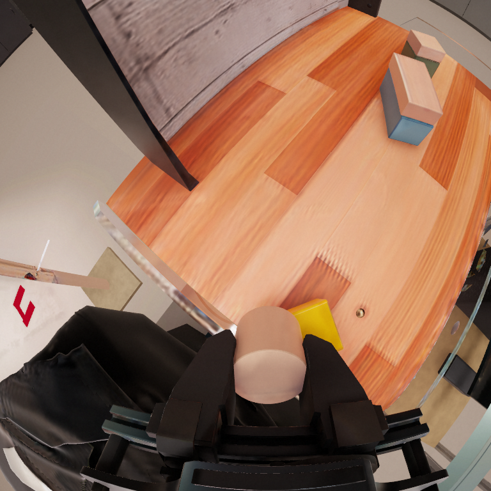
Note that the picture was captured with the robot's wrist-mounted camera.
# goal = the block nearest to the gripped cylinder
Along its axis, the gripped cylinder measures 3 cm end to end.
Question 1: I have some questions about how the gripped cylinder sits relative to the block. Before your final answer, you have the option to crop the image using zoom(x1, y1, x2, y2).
zoom(190, 200, 420, 430)
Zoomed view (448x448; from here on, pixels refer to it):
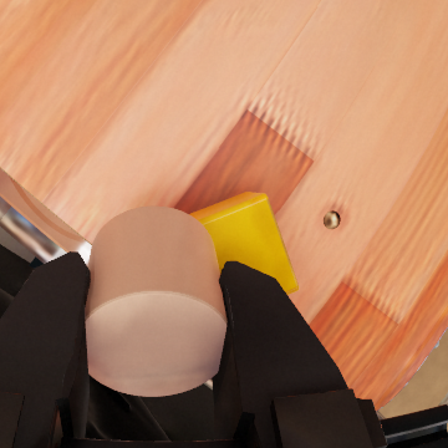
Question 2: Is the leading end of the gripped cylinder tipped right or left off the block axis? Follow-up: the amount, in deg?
Left, 1°
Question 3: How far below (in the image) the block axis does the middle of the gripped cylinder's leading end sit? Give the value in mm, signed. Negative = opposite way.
-3
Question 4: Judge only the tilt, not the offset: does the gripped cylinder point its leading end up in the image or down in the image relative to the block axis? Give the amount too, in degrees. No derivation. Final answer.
Up, 27°
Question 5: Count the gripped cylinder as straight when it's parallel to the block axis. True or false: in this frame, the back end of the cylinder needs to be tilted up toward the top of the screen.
True
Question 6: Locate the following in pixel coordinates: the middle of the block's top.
(231, 264)
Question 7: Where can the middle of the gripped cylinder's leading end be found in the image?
(152, 258)
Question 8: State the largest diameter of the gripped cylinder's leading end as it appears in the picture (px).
124 px
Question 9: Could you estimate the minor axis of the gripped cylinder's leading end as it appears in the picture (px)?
99 px
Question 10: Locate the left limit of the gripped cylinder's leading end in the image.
(90, 258)
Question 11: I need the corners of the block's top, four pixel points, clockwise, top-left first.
(158, 234), (267, 192), (301, 290), (194, 333)
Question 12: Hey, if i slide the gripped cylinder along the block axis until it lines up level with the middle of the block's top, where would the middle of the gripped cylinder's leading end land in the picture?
(153, 253)
